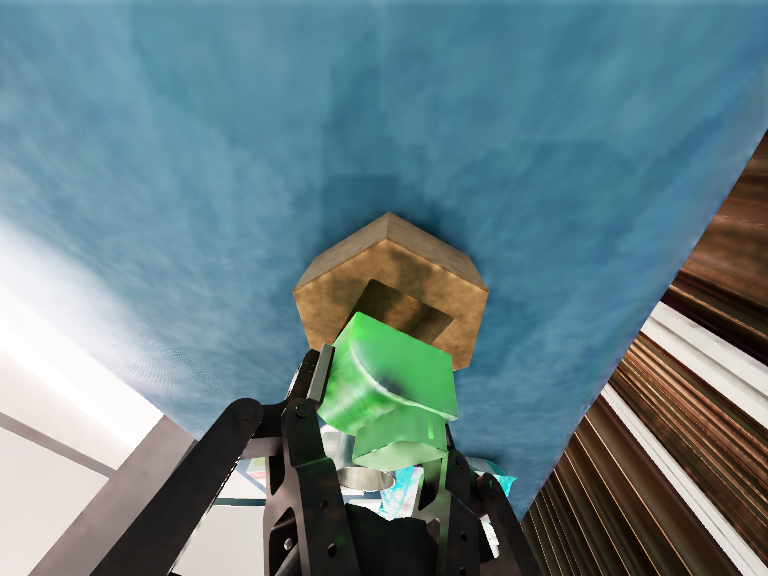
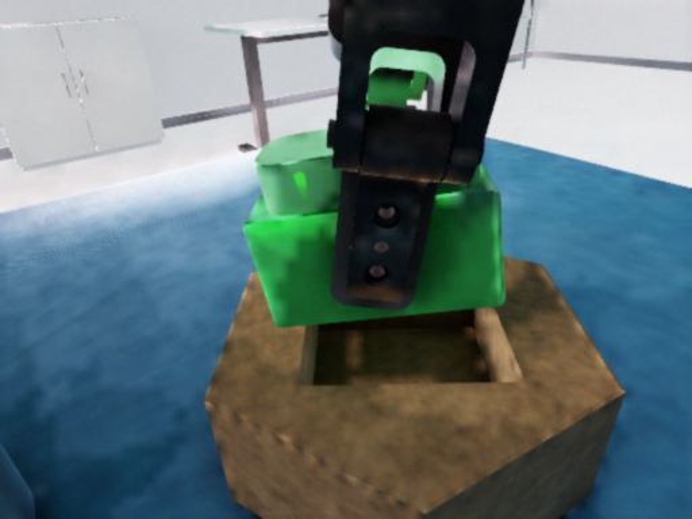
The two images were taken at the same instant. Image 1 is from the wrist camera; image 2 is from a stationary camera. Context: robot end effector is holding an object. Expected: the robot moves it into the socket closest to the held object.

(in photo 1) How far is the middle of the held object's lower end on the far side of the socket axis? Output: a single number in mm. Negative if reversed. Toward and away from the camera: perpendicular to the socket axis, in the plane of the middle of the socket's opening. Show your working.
Photo 1: leading end at (378, 359), socket at (389, 332)
Photo 2: leading end at (385, 262), socket at (401, 319)
Let g be the gap along the axis, d the offset away from photo 1's camera, and s the offset to the right in photo 1
s ≈ -6.0 mm
In photo 1 it looks 17.2 mm out along the axis: 0.7 g + 0.71 d + 0.02 s = 17.2
In photo 2 it looks 19.4 mm out along the axis: 0.79 g - 0.31 d - 0.53 s = 19.4
Solving: g = 21.7 mm, d = 3.0 mm
Answer: 3.0
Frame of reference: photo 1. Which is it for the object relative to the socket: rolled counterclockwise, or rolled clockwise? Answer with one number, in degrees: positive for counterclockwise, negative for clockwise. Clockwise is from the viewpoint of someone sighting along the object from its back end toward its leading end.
-3
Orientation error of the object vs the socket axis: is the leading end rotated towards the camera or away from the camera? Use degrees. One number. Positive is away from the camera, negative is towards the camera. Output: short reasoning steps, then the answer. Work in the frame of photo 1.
If it were straight, the object would be seen about 51° from end-on
It's seen about 58° from end-on
Its back end leans 58 - 51 = 7° away from the camera, so its leading end points towards the camera
Answer: -7
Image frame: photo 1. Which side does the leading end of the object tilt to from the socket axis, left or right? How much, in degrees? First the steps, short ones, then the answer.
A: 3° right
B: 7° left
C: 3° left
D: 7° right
Leading end at (378, 359)
30 mm back along its center line: (371, 408)
If it were straight, that would be at (374, 405)
The difference has a component of 2.9 px left
At about 1.87 px/mm, that's 2.9 / 1.87 = 1.6 mm
Its back end leans asin(1.6 / 30) = 3° that way, so its leading end points right
Answer: A
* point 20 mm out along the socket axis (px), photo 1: (388, 355)
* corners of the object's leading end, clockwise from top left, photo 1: (358, 309), (452, 353), (392, 393), (316, 364)
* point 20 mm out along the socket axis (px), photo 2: (401, 272)
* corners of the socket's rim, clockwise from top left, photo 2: (313, 275), (478, 270), (525, 381), (295, 386)
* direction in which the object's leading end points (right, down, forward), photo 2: [0.18, 0.85, 0.50]
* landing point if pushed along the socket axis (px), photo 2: (385, 312)
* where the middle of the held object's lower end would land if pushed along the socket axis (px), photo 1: (380, 335)
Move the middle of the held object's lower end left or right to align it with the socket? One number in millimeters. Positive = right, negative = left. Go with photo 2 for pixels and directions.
5.6
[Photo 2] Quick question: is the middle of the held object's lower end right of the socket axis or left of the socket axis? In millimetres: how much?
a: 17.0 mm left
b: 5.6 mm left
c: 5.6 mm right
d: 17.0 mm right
b
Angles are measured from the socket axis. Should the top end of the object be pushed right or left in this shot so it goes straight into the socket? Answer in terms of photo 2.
Right.
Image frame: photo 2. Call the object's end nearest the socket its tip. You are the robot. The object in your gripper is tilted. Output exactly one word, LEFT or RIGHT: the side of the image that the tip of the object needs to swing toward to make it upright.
LEFT
